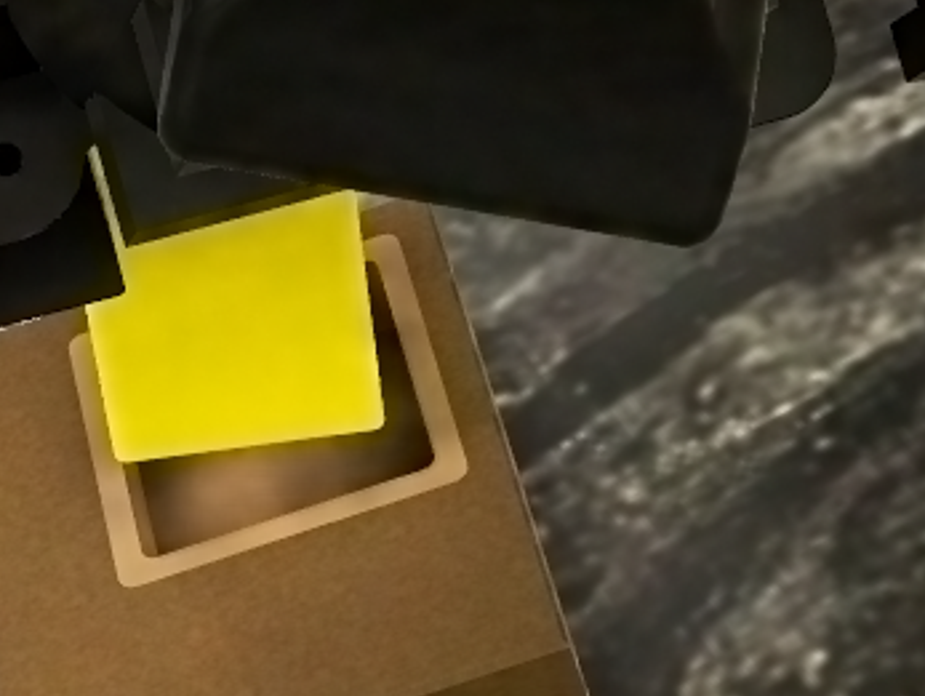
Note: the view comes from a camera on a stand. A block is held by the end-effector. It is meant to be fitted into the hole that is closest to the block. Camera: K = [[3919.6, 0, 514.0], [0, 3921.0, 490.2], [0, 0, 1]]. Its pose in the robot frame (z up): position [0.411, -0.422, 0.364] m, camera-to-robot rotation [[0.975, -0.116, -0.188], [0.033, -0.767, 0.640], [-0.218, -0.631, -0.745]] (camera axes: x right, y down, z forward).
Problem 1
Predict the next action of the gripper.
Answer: Swing the block's top 10 degrees left and 4 degrees to the near side, pivoting on its lower end. Turn it 6 degrees counterclockwise, as seen from its top. Move the block 1.9 mm to the near side. Then push it straight in.
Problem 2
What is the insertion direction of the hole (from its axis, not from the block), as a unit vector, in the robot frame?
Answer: [0.00, 0.00, -1.00]
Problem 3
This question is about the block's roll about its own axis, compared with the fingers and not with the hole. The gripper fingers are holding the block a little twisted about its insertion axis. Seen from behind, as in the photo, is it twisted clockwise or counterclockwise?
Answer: Clockwise
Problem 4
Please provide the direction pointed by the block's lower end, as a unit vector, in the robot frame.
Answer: [-0.14, -0.13, -0.98]
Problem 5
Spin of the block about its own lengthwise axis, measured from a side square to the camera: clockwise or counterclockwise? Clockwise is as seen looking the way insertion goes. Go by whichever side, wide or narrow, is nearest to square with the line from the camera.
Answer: clockwise
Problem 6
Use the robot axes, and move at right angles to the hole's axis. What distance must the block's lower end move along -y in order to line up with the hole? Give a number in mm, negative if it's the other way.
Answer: 1.7
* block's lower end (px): (242, 360)
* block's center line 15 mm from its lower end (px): (226, 262)
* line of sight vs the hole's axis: 44 degrees
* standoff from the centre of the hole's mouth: 6.4 mm
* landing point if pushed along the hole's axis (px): (256, 395)
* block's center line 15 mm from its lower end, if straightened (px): (207, 275)
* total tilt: 11 degrees
